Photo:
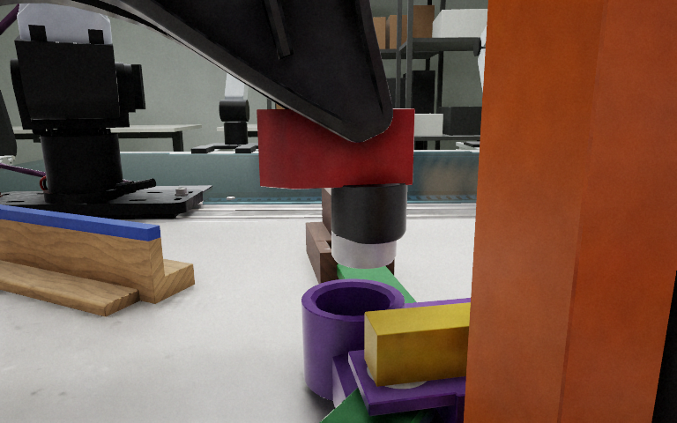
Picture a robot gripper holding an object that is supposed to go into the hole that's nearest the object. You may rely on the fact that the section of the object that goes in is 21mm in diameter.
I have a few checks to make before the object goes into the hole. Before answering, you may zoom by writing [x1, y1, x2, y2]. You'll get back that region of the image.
[190, 90, 490, 390]
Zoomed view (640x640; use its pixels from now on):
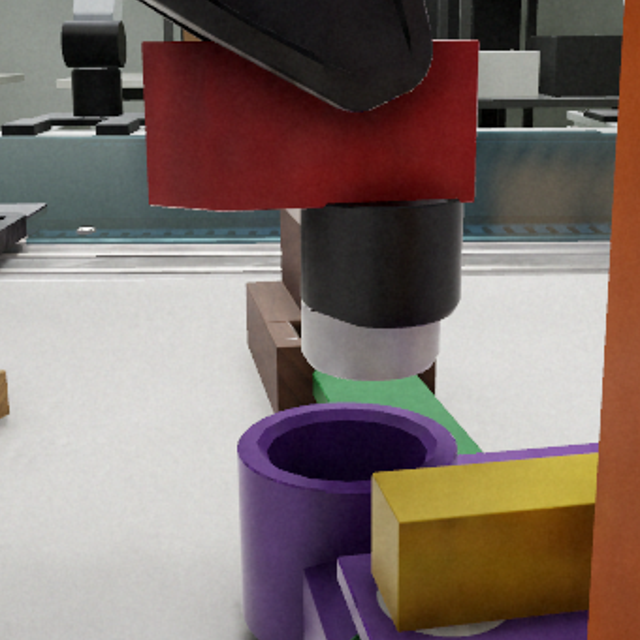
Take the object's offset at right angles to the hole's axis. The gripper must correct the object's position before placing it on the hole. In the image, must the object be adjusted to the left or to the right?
To the left
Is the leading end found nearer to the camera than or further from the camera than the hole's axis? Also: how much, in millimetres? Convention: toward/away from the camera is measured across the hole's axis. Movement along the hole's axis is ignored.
Further, 0.8 mm
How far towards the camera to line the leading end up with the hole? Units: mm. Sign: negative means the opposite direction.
0.8
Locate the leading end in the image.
[370, 360]
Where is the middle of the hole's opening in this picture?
[347, 441]
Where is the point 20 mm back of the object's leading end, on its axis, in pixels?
[371, 232]
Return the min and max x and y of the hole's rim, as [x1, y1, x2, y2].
[261, 410, 432, 479]
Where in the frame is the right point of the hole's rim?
[434, 442]
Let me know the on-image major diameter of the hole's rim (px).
170 px
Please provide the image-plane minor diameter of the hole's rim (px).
69 px
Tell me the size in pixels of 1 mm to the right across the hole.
6.5
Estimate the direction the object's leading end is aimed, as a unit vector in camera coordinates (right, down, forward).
[0.01, 0.97, 0.23]
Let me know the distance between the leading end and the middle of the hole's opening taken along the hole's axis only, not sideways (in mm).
13.0 mm
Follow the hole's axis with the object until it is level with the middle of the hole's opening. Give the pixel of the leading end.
[370, 439]
